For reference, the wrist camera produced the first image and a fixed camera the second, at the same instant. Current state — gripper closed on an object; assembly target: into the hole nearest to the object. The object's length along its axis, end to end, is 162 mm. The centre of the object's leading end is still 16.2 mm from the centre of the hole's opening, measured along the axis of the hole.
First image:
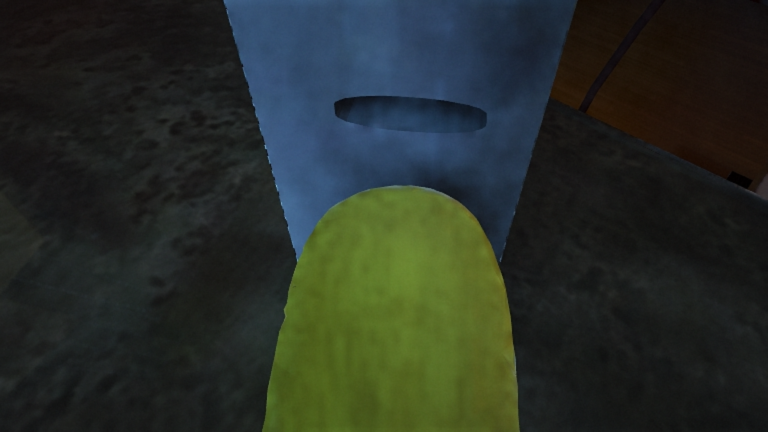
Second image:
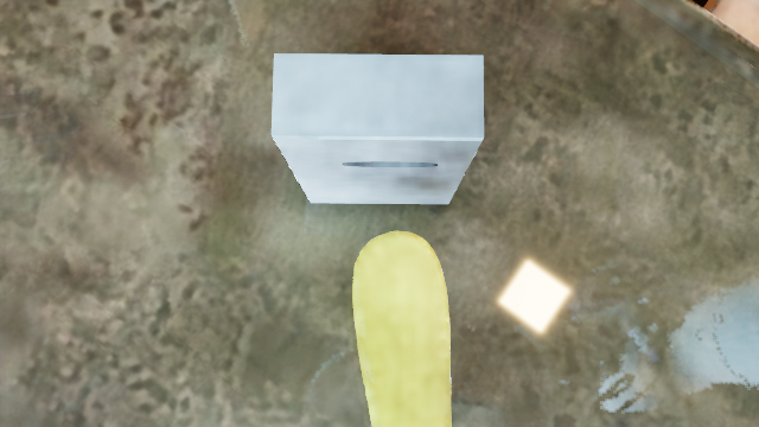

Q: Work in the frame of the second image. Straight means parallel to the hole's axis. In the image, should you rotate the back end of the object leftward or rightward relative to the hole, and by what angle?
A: Leftward, 8°
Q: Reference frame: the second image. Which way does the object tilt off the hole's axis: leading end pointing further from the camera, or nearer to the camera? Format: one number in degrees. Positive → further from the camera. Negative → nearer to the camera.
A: -1
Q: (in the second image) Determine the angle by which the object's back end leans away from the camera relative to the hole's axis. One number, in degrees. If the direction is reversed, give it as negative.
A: 1
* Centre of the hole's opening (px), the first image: [409, 114]
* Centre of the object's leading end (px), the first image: [398, 189]
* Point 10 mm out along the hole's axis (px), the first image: [400, 157]
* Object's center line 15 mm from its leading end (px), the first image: [398, 293]
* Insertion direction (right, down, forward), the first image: [0.16, -0.73, 0.66]
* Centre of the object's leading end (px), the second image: [392, 231]
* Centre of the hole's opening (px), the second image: [390, 164]
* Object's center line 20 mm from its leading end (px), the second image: [403, 315]
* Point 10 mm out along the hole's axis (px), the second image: [389, 205]
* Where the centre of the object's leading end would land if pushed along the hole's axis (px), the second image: [393, 164]
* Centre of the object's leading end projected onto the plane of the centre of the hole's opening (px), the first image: [413, 114]
